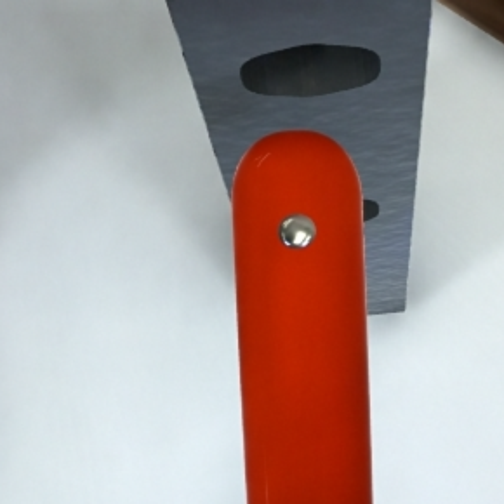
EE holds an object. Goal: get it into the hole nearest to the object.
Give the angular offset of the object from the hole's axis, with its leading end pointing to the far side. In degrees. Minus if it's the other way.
+6
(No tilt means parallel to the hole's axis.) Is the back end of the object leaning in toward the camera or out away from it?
toward
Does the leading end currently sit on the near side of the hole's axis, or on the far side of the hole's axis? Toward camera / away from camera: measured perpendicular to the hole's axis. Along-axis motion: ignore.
near side
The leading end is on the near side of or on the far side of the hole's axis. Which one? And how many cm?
near side, 0.60 cm
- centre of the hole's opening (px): (311, 71)
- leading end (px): (294, 134)
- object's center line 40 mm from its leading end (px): (306, 412)
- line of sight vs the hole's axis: 64 deg
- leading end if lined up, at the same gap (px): (319, 149)
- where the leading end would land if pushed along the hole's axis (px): (286, 54)
